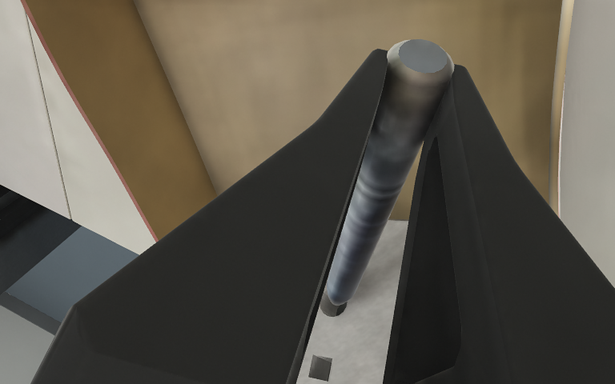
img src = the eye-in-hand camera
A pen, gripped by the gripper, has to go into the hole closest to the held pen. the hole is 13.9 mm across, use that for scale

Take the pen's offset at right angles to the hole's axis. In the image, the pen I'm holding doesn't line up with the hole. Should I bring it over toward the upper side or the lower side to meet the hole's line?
lower
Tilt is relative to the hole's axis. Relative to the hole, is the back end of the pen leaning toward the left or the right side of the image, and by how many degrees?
Toward the right side, 26 degrees
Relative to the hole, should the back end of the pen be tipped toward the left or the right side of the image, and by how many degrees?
Toward the left side, 26 degrees
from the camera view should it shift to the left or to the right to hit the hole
to the left
